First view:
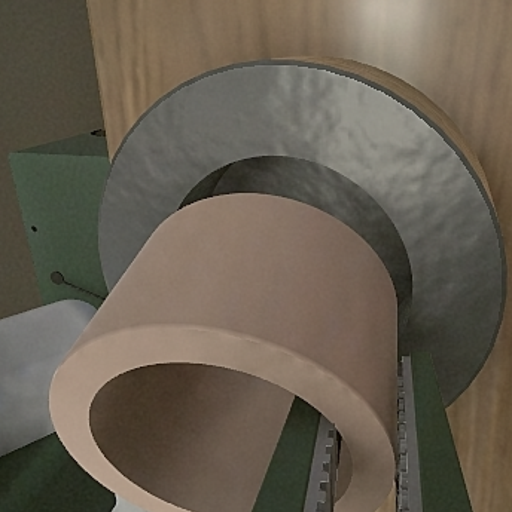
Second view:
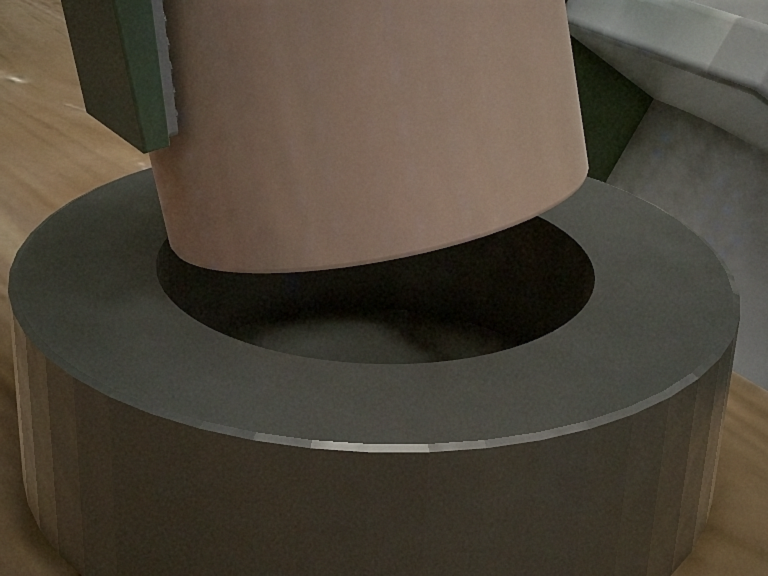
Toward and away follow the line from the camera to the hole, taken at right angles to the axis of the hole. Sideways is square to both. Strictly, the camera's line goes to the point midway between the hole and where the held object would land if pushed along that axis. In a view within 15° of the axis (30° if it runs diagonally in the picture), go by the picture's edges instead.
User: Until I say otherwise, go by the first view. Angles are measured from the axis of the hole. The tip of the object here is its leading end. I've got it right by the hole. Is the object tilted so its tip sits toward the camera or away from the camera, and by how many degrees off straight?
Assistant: Tip toward the camera, 8°

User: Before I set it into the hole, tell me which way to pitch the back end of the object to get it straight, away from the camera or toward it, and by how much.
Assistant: Toward the camera by 8°

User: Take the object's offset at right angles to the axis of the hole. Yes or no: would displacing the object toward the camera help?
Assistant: Yes

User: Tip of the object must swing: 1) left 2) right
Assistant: 2

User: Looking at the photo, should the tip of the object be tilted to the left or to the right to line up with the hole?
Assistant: To the right.
